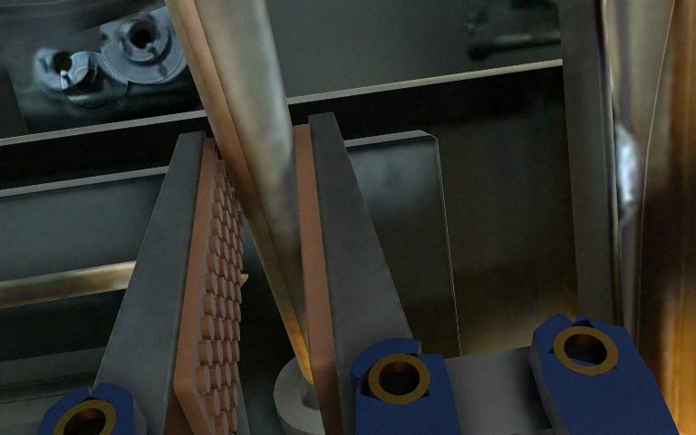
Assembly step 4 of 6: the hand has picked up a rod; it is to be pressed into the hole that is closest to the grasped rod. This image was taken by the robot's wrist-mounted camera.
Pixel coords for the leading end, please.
(322, 366)
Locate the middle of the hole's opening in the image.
(320, 388)
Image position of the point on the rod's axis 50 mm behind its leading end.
(301, 294)
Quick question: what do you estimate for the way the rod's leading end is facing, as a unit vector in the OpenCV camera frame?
[0.07, 0.55, 0.83]
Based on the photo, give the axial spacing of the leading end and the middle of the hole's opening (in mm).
4.7 mm
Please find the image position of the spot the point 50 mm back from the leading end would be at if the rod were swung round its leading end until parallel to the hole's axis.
(296, 264)
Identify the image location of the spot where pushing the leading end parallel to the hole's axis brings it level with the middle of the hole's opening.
(323, 374)
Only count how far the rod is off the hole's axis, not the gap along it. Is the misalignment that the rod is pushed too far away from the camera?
Yes
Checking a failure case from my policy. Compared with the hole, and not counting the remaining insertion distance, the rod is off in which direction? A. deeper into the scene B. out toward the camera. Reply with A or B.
A
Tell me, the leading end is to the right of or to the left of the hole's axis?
Right
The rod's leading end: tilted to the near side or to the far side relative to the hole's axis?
Far side
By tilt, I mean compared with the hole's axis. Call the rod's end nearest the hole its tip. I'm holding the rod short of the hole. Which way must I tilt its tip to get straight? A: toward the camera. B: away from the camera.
A
